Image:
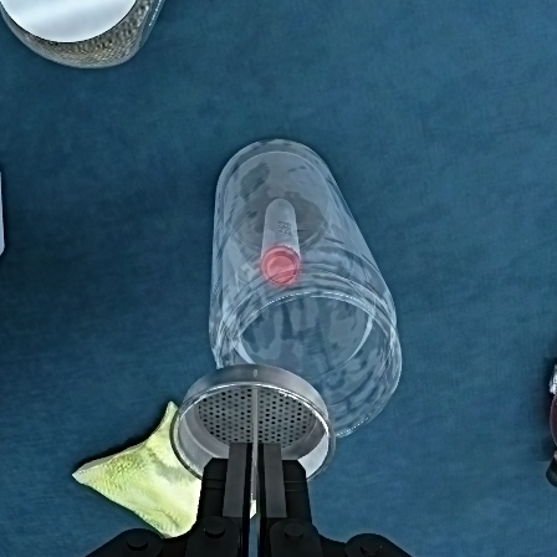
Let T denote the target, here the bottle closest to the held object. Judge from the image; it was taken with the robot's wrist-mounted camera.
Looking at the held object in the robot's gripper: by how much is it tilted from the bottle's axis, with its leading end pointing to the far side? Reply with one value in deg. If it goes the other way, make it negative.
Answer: -9

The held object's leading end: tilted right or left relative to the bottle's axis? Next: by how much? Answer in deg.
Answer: 7° right

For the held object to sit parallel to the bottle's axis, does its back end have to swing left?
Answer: No

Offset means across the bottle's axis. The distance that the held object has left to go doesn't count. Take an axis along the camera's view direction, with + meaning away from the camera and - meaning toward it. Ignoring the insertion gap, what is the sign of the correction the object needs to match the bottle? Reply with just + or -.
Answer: -

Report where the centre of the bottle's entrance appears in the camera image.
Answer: (312, 372)

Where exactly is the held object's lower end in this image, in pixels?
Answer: (255, 413)

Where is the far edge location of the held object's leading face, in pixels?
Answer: (264, 458)

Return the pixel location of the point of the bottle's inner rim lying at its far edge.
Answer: (318, 438)

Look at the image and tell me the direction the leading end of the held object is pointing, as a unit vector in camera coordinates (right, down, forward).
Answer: [0.06, -0.53, 0.85]

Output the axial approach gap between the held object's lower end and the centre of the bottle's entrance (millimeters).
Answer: 6.2

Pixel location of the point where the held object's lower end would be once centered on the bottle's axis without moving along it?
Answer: (314, 382)

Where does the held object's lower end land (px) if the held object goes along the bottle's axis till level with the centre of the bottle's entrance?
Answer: (254, 402)
